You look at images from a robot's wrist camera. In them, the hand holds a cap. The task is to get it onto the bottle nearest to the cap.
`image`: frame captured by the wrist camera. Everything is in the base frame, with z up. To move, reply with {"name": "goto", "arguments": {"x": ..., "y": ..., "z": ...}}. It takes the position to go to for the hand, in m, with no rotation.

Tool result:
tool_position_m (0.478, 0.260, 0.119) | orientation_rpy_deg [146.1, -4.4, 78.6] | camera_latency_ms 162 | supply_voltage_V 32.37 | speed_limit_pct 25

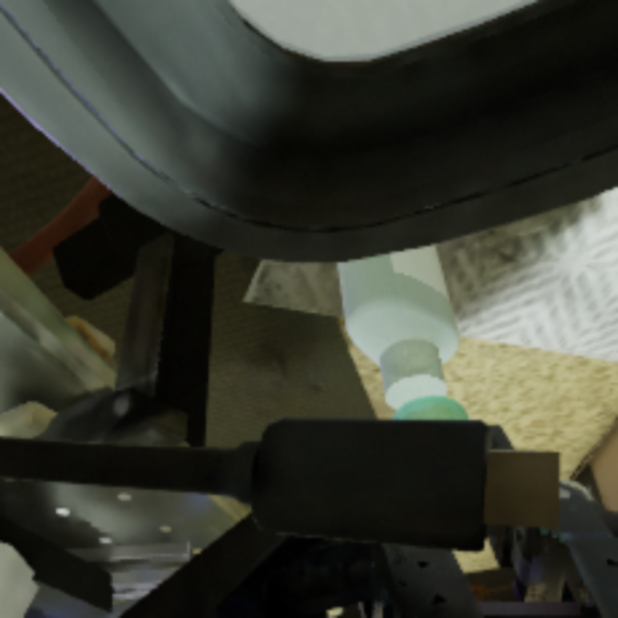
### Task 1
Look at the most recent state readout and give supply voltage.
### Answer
32.37 V

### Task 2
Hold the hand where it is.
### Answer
{"name": "goto", "arguments": {"x": 0.478, "y": 0.260, "z": 0.119}}
